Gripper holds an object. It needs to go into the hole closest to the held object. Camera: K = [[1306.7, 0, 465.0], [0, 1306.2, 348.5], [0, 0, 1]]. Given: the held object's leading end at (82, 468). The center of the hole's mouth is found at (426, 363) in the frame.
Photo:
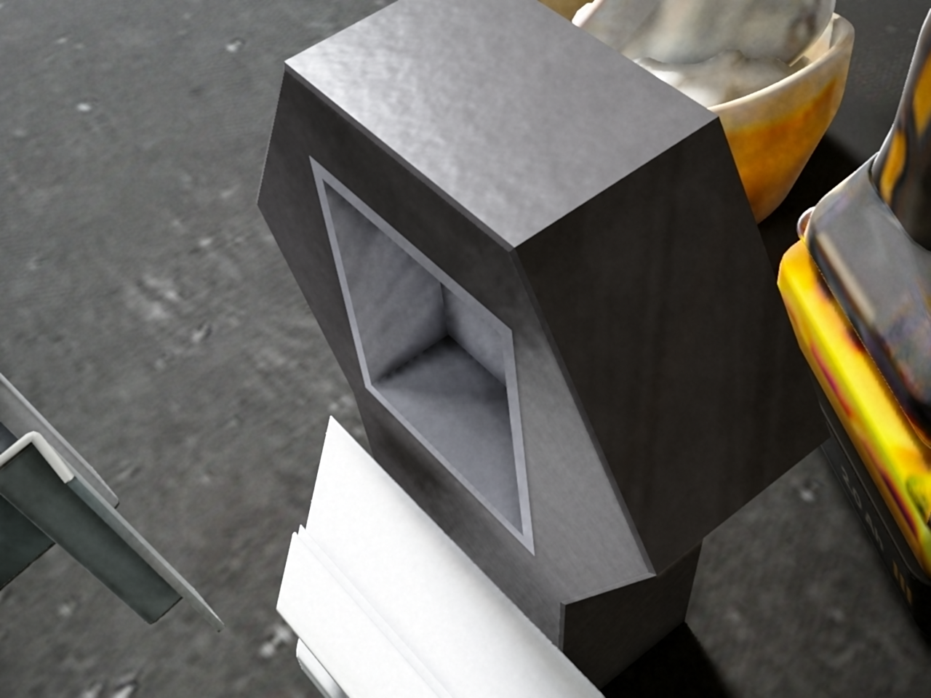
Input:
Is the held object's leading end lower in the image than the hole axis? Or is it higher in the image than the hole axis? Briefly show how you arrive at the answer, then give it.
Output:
Leading end at (82, 468), hole at (426, 363)
Gap along the axis ≈ 62.9 mm
Pushed straight in, it lands at (386, 278)
Its miss has a component of 93.1 px up in the image
Scale that way ≈ 5.39 px/mm
Offset = 93.1 / 5.39 = 17.3 mm
So: Higher

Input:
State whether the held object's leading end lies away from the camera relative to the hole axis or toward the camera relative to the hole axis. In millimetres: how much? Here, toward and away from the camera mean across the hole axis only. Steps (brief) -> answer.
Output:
Leading end at (82, 468), hole at (426, 363)
Gap along the axis ≈ 62.9 mm
Pushed straight in, it lands at (386, 278)
Its miss has a component of 12.9 px toward the camera
Scale that way ≈ 1.73 px/mm
Offset = 12.9 / 1.73 = 7.5 mm
So: Toward, 7.5 mm

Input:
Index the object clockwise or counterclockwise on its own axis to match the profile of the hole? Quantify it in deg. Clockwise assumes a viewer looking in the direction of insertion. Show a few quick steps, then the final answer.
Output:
Across its leading end, its midline runs from (15, 387) to (159, 560)
Matched to the hole, that would run from (16, 388) to (158, 559)
So it's rolled about 1° clockwise
So: Counterclockwise, 1°

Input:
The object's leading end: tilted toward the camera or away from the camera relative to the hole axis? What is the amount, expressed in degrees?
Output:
Toward, 6°

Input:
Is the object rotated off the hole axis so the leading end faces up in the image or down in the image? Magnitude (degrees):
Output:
Up, 8°

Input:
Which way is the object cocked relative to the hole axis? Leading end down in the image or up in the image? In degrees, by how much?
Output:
Up, 8°
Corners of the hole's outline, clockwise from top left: (322, 178), (500, 334), (523, 536), (371, 385)
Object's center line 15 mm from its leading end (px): (9, 529)
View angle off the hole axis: 72°
